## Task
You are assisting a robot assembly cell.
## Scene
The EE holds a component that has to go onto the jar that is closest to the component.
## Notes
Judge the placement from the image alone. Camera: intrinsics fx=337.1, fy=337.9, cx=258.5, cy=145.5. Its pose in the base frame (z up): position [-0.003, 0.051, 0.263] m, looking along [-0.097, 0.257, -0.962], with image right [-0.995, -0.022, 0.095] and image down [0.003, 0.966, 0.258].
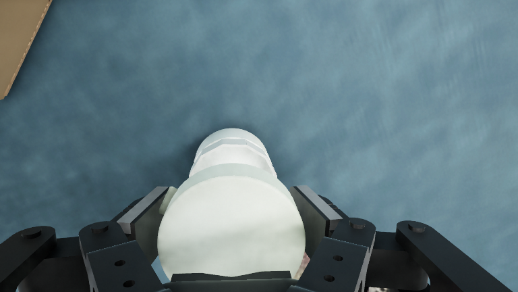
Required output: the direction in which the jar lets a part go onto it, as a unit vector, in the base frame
[0.00, 0.00, -1.00]

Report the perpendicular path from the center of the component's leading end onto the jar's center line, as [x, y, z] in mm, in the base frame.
[-1.6, 6.6, 0.0]

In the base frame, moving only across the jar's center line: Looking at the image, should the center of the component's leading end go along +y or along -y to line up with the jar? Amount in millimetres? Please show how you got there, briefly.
Move right ≈ 1.3 mm, along [-1.00, -0.05, 0.00]
Move to the far side ≈ 6.7 mm, along [-0.05, 1.00, 0.00]
y: 1.3 × -0.05 + 6.7 × 1.0 = 6.6 mm
Answer: 6.6 mm +y

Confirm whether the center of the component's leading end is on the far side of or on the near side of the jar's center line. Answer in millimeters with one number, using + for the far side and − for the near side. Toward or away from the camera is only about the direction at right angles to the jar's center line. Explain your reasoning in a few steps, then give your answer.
Leading end at [232, 225], jar at [233, 186]
Gap along the axis ≈ 58.3 mm
Pushed straight on, it lands at [230, 176]
Its miss has a component of 11.0 px to the near side
Scale that way ≈ 1.63 px/mm
Offset = 11.0 / 1.63 = 6.7 mm
Answer: -6.7

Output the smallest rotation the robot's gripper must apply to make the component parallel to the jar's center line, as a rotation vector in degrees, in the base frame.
[0, -1, 0]

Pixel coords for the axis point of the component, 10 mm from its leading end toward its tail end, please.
[232, 238]

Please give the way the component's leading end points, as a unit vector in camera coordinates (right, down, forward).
[-0.07, -0.25, 0.96]

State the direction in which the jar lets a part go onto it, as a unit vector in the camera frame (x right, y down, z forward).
[-0.10, -0.26, 0.96]

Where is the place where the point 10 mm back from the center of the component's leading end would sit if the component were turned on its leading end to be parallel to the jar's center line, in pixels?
[233, 238]

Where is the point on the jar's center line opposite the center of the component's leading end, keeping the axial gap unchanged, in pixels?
[236, 240]
